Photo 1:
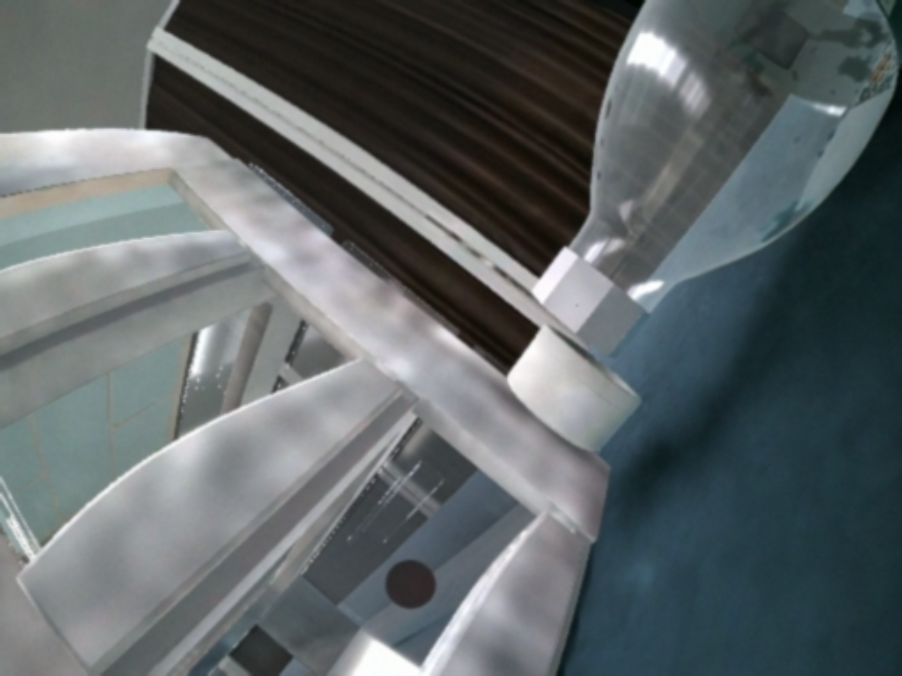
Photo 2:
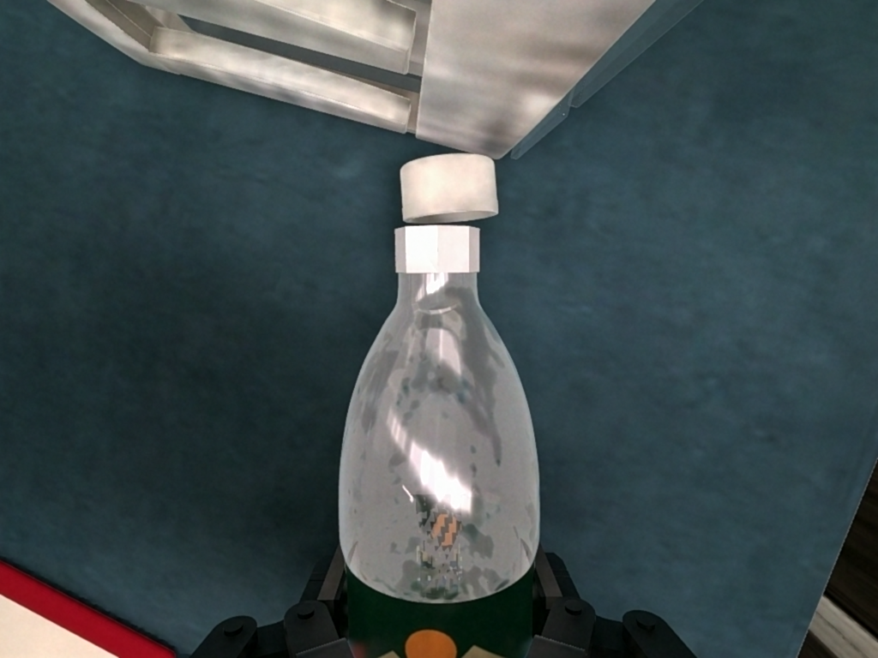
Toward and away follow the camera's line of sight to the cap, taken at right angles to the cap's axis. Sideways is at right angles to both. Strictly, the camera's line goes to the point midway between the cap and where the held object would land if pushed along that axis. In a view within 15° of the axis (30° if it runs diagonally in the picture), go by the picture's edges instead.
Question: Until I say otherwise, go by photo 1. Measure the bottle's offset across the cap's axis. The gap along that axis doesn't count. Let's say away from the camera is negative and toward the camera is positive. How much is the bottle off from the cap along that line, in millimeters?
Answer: +6.3 mm
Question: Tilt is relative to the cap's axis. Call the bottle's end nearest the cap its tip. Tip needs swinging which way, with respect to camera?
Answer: Toward the camera.
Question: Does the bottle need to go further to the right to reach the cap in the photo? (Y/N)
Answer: Y
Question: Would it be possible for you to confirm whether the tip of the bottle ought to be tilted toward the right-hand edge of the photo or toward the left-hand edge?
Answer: It ought to be tilted toward the right-hand edge.
